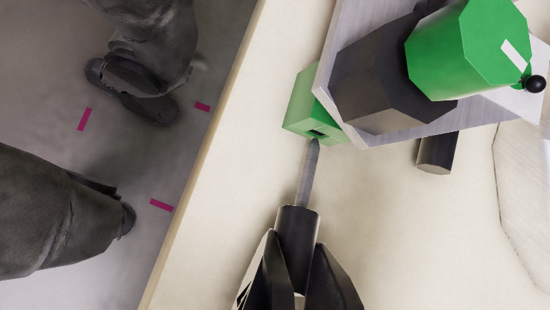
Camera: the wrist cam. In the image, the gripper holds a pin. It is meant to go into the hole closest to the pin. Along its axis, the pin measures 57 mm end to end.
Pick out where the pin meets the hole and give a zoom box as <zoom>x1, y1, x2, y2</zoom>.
<zoom>260, 100, 360, 200</zoom>
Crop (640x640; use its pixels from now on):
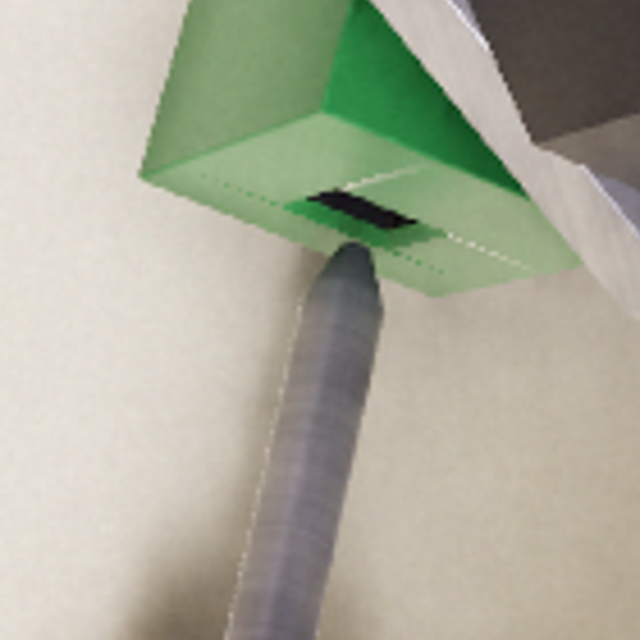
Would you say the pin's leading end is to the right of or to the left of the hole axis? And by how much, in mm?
0.1 mm right
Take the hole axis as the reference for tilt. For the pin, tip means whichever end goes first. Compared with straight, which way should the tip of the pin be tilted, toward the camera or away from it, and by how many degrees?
Toward the camera, 9.7°
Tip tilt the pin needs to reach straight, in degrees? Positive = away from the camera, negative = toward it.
-9.7°
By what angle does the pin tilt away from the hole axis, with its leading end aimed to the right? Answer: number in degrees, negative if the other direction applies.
-3.4
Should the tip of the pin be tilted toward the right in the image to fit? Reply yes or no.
yes
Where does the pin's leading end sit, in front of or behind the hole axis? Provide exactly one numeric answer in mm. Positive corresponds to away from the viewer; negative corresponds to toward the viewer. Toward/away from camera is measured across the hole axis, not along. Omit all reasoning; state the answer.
-0.1
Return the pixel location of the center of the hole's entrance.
(364, 215)
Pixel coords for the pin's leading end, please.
(356, 246)
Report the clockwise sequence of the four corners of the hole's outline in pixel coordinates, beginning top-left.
(296, 205), (342, 189), (433, 226), (384, 241)
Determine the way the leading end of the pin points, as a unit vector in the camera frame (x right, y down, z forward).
[0.23, -0.90, 0.37]
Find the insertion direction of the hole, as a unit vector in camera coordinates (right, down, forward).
[0.29, -0.93, 0.21]
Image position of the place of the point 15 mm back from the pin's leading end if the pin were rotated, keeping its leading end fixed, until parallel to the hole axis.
(287, 484)
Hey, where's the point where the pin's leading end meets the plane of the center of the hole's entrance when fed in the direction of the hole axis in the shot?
(365, 215)
